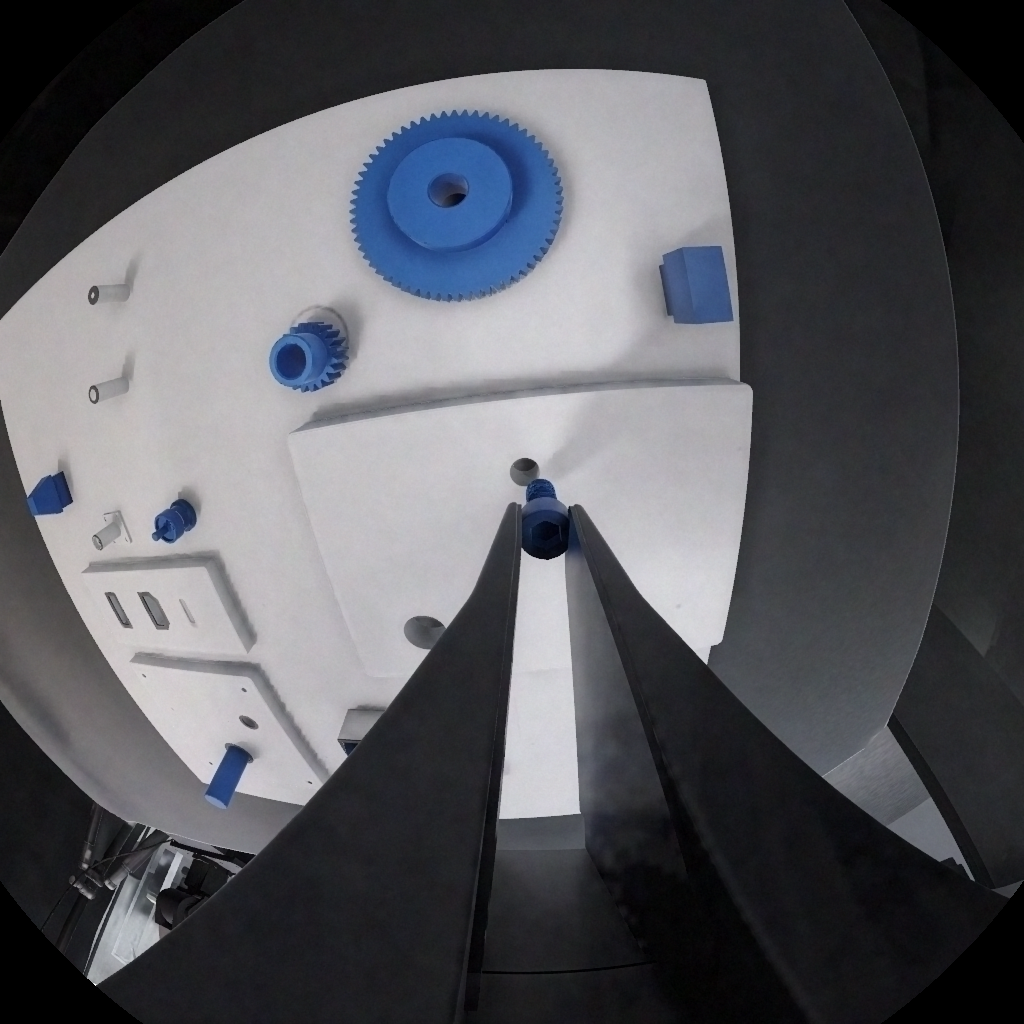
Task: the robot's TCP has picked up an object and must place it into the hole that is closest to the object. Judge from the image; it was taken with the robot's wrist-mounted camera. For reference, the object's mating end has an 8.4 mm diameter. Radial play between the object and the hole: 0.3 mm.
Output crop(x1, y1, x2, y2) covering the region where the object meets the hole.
crop(480, 430, 600, 550)
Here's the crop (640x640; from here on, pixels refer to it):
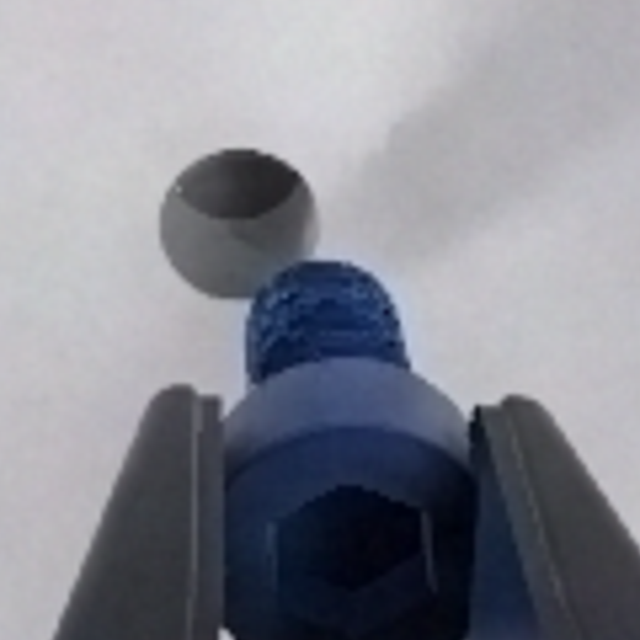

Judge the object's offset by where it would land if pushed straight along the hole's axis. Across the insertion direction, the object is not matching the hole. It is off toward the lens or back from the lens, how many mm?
Back from the lens, 3.1 mm.

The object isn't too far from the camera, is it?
Yes, it is.

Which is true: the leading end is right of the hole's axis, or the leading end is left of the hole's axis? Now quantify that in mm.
3.9 mm right

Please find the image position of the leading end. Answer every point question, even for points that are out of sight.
(321, 328)

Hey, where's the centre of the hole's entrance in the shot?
(239, 225)

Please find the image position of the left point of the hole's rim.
(160, 234)

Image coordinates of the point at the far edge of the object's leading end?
(329, 400)

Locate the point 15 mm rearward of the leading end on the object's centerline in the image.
(334, 440)

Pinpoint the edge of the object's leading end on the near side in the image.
(314, 254)

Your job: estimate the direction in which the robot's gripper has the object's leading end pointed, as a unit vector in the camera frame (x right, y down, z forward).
[0.02, -0.40, 0.92]

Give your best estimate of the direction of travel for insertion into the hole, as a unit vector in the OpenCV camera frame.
[0.00, -0.42, 0.91]

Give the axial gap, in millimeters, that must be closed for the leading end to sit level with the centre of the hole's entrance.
9.0 mm

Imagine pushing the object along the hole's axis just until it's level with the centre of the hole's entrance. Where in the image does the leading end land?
(313, 269)

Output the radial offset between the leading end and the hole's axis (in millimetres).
5.0

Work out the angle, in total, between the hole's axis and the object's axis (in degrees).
1
